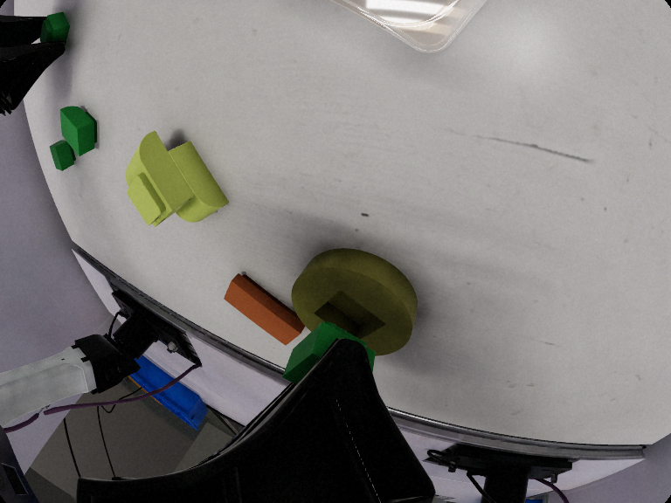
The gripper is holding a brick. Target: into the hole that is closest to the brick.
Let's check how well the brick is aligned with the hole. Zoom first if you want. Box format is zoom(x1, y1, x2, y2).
zoom(270, 240, 410, 380)
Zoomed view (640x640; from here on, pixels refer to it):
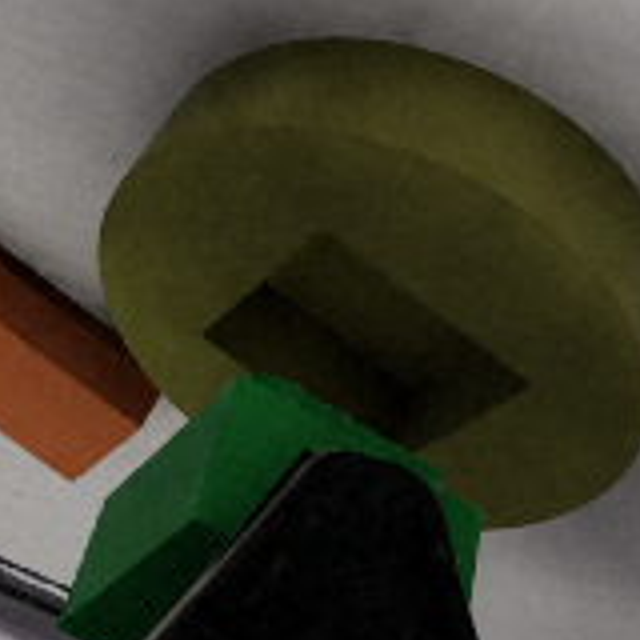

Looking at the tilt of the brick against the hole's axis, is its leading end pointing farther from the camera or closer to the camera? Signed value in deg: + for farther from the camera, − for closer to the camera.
7

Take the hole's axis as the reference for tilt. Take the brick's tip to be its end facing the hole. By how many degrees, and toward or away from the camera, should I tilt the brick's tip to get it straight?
7 degrees, toward the camera.

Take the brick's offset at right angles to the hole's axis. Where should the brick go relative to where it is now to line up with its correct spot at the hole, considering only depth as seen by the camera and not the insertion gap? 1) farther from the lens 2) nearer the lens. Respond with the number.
1

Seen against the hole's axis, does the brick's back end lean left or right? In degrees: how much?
Right, 9°

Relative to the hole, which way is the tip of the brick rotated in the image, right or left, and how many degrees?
Left, 9 degrees

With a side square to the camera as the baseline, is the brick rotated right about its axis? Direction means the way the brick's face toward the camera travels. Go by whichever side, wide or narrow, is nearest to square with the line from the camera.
Yes

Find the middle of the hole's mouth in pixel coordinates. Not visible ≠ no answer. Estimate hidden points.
(358, 360)

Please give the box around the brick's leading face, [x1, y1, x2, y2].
[144, 362, 456, 566]

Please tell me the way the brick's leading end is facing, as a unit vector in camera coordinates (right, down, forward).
[0.19, -0.54, 0.82]

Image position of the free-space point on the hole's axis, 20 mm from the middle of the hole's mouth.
(300, 481)

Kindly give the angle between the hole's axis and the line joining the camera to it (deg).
54°

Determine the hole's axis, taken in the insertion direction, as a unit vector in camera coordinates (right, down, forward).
[0.37, -0.57, 0.73]

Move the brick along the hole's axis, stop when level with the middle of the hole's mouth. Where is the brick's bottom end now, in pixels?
(361, 337)

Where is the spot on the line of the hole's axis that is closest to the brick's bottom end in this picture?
(293, 495)
